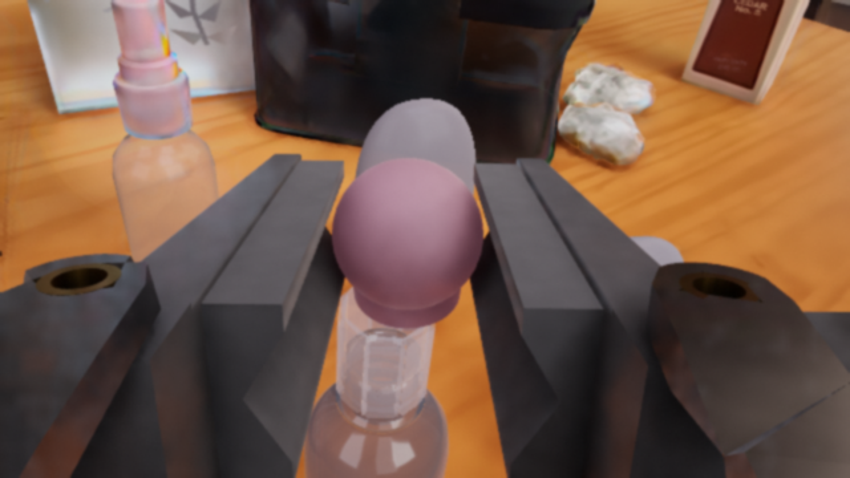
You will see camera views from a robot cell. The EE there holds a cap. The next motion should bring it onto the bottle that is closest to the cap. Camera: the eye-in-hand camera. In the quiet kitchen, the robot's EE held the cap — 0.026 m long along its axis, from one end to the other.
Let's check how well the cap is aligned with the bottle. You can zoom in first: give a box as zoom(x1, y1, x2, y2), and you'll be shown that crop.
zoom(240, 120, 500, 380)
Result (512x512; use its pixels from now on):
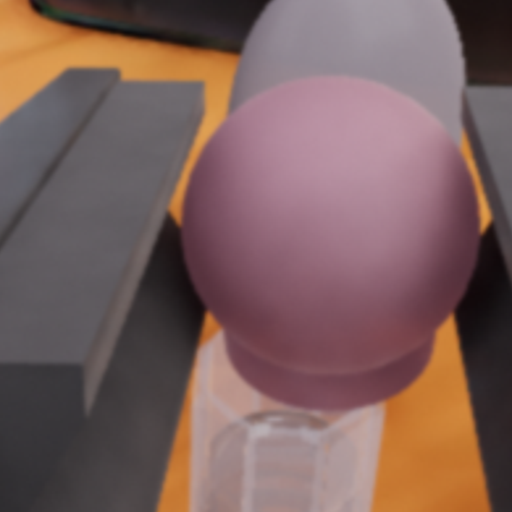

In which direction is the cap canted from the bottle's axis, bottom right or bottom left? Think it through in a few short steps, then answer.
Bottom at x=329, y=335
20 mm back along its center line: x=332, y=158
If it were straight, that would be at x=348, y=155
The difference has a component of 15.5 px left
At about 12.22 px/mm, that's 15.5 / 12.22 = 1.3 mm
Its rear end leans asin(1.3 / 20) = 4° that way, so its bottom points right
=> Right

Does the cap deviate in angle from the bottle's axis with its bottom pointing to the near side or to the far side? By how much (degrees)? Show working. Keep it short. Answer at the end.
If it were straight, the cap would be seen about 48° from end-on
It's seen about 46° from end-on
Its rear end leans 48 - 46 = 2° to the near side, so its bottom points to the far side
=> Far side, 2°

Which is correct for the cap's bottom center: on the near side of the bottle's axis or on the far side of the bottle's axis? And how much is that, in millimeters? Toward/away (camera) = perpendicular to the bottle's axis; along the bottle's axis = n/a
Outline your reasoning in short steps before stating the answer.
Bottom at x=329, y=335, bottle at x=290, y=370
Gap along the axis ≈ 3.7 mm
Pushed straight on, it lands at x=326, y=364
Its miss has a component of 8.4 px to the far side
Scale that way ≈ 7.4 px/mm
Offset = 8.4 / 7.4 = 1.1 mm
=> Far side, 1.1 mm

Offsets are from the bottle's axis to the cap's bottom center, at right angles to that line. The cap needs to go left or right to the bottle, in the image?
Left

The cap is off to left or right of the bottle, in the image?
Right
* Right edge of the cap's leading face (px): x=434, y=340
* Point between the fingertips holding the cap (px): x=332, y=201
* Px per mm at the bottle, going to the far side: 7.5
